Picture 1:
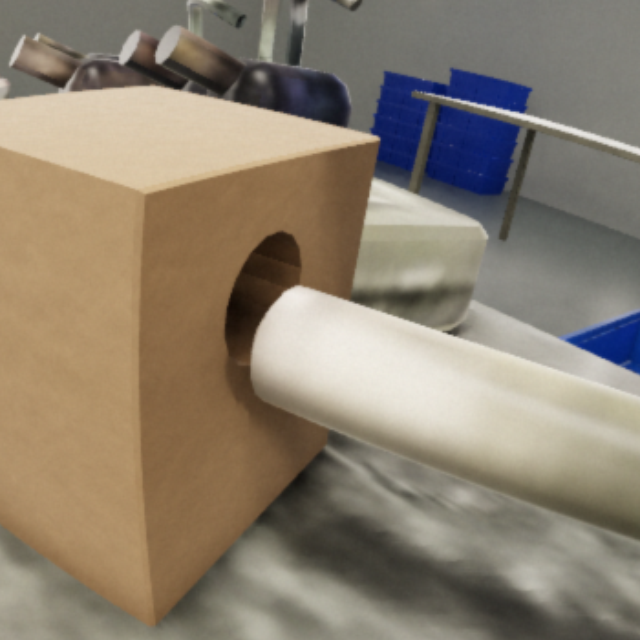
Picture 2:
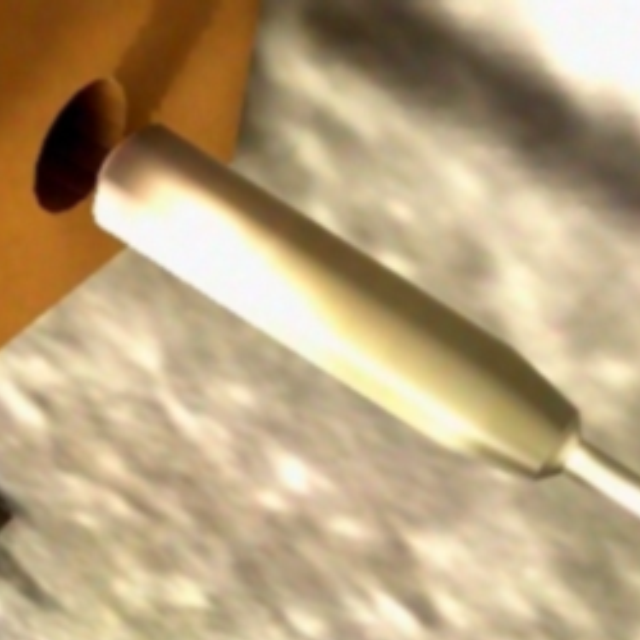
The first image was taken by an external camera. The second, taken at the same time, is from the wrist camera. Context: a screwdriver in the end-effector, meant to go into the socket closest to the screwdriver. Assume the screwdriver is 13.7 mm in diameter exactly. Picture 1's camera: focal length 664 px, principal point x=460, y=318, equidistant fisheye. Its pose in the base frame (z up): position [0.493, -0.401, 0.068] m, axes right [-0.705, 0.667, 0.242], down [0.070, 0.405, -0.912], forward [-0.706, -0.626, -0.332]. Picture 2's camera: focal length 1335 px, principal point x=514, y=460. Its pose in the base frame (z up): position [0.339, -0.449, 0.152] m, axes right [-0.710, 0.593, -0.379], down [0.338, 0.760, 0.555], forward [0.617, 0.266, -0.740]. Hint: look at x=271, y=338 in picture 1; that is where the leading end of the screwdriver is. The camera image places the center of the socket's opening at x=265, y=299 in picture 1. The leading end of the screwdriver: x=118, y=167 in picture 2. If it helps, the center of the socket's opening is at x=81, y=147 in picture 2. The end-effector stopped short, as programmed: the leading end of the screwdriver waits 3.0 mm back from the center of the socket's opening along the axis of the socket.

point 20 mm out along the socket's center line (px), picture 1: x=419, y=355
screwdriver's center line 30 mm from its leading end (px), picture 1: x=518, y=428
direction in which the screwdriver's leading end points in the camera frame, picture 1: [-0.92, -0.30, 0.24]
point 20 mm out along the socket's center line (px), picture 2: x=232, y=230
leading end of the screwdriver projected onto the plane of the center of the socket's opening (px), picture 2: x=96, y=155
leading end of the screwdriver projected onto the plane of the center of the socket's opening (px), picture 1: x=250, y=330

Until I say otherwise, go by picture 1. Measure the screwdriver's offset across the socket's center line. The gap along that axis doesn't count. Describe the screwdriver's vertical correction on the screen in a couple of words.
Move it up

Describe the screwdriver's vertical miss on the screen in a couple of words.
Too far down

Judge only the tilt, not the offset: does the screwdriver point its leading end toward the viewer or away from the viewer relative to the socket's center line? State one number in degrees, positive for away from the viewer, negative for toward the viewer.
+4

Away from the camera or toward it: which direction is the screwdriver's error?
Toward the camera.

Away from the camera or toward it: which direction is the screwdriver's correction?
Away from the camera.
